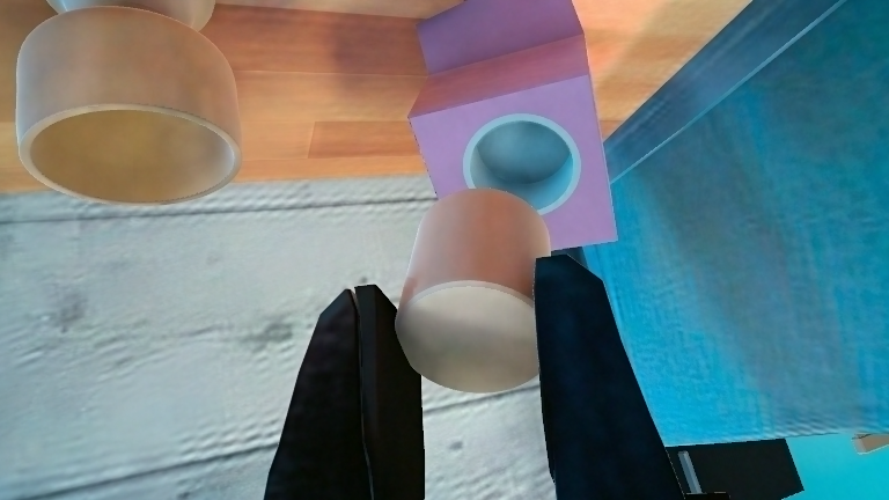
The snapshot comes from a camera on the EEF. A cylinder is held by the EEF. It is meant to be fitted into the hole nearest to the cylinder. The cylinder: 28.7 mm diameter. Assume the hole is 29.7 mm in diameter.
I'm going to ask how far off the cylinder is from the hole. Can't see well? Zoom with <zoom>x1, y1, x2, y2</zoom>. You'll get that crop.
<zoom>280, 0, 700, 420</zoom>
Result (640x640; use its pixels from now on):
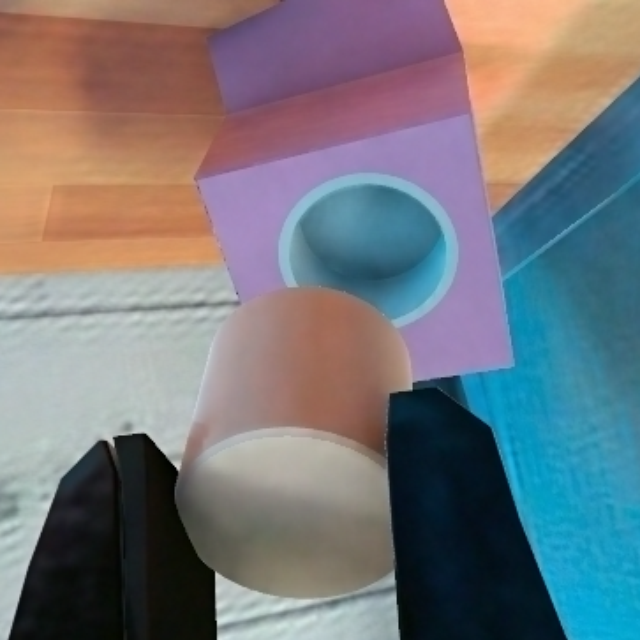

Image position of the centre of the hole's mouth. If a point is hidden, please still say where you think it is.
(366, 257)

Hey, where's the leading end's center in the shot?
(308, 372)

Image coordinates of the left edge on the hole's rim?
(289, 247)

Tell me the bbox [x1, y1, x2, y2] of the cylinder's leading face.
[208, 286, 410, 448]

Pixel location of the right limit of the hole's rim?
(445, 267)

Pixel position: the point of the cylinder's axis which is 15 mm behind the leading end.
(302, 443)

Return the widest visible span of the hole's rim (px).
158

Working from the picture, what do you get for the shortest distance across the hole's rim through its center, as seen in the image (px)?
138

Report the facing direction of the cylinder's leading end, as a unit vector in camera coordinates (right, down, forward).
[0.11, -0.61, 0.79]

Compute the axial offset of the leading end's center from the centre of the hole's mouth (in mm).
47

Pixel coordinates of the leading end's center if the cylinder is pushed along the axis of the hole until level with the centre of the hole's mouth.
(335, 224)

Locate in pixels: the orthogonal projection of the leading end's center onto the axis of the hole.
(349, 412)

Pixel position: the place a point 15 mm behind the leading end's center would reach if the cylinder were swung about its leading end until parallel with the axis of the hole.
(295, 442)

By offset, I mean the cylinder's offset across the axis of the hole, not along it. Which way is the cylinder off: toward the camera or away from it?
Toward the camera, 6 mm.

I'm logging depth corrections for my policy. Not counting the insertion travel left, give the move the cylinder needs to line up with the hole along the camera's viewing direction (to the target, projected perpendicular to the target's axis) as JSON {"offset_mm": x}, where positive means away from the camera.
{"offset_mm": 6}

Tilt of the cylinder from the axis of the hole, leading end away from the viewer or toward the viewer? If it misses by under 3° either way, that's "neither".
neither

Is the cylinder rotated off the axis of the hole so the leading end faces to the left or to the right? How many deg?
3° left
